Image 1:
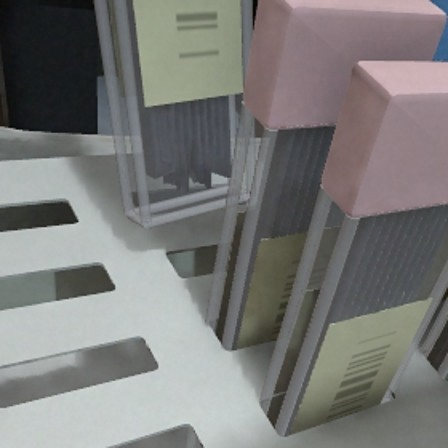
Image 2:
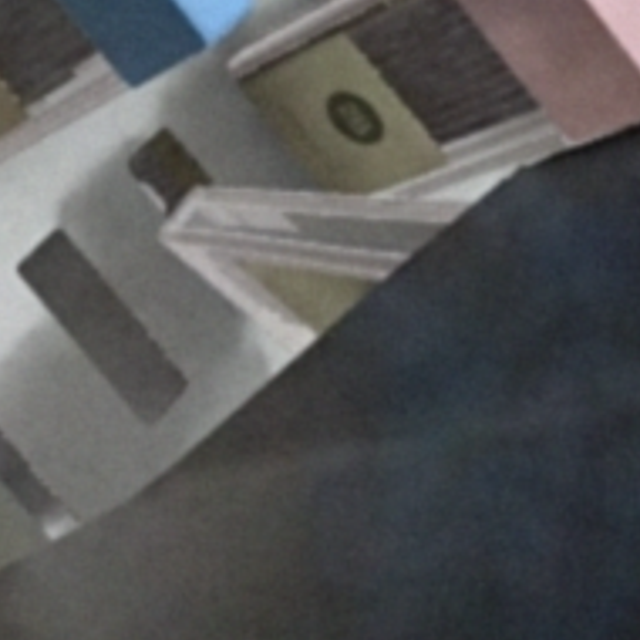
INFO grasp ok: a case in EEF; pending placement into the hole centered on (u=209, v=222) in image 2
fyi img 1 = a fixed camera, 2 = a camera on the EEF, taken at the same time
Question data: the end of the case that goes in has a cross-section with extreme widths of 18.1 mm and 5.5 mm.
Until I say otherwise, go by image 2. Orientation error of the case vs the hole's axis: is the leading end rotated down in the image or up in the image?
Up

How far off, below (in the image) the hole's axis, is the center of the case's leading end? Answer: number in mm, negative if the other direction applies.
+5.7

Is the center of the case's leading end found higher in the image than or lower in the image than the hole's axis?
Lower

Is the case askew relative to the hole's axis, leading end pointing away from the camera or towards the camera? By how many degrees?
14° away

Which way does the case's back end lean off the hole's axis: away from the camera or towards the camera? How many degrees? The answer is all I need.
14° towards

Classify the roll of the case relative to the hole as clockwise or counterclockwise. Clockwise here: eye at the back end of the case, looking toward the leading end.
Counterclockwise

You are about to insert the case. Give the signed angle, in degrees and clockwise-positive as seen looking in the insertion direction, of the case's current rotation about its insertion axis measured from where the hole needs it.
-11°
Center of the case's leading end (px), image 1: x=193, y=208
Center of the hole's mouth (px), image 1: x=230, y=256
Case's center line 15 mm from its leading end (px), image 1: x=184, y=89
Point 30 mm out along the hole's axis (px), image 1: x=269, y=42
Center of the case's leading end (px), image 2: x=252, y=279
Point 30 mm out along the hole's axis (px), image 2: x=415, y=140
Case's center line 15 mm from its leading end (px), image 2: x=324, y=292
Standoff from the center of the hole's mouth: 6.1 mm
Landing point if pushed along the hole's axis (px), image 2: x=215, y=291
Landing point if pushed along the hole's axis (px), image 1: x=189, y=244
